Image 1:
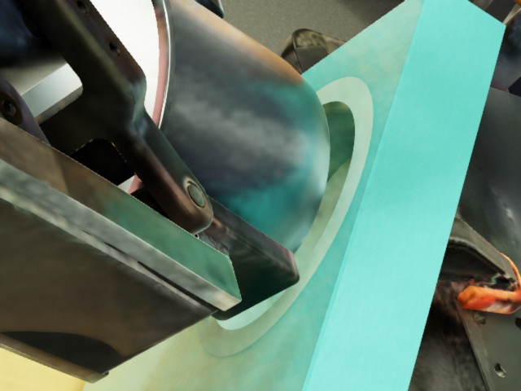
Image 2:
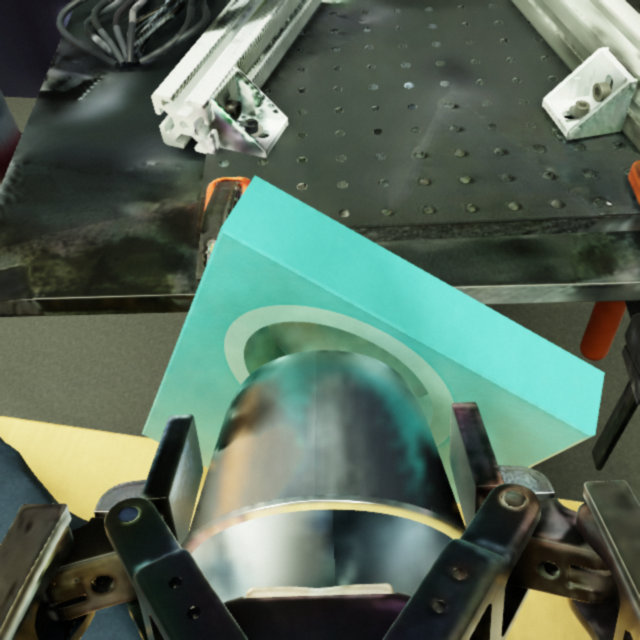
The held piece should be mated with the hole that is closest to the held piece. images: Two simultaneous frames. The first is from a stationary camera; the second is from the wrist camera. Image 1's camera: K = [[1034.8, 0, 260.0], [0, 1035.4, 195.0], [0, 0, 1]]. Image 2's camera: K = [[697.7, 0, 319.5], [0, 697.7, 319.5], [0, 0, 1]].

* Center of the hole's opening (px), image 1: (279, 212)
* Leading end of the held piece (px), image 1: (257, 178)
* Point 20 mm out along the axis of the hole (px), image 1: (215, 178)
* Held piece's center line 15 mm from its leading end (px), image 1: (210, 164)
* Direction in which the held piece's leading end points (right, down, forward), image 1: [0.77, 0.22, 0.60]
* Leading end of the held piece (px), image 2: (324, 405)
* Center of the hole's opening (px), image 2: (335, 388)
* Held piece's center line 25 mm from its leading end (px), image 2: (325, 474)
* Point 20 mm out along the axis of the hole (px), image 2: (314, 438)
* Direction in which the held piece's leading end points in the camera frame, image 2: [-0.01, -0.73, 0.69]
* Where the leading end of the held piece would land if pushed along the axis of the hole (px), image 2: (336, 376)
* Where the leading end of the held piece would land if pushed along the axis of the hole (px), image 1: (294, 198)
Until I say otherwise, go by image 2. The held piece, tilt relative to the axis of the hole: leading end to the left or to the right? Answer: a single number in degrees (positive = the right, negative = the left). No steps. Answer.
-19.5
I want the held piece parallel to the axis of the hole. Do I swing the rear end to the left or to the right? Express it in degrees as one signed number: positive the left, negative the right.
19.5
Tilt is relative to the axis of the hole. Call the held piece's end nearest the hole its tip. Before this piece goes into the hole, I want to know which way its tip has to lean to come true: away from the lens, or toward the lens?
Toward the lens
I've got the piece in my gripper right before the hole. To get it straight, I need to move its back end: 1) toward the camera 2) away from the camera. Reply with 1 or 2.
2
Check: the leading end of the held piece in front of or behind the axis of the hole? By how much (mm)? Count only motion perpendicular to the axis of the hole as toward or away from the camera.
7 mm in front
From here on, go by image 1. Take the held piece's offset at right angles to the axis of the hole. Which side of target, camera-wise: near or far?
Near.
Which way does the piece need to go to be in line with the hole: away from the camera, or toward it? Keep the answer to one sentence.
It needs to go away from the camera.
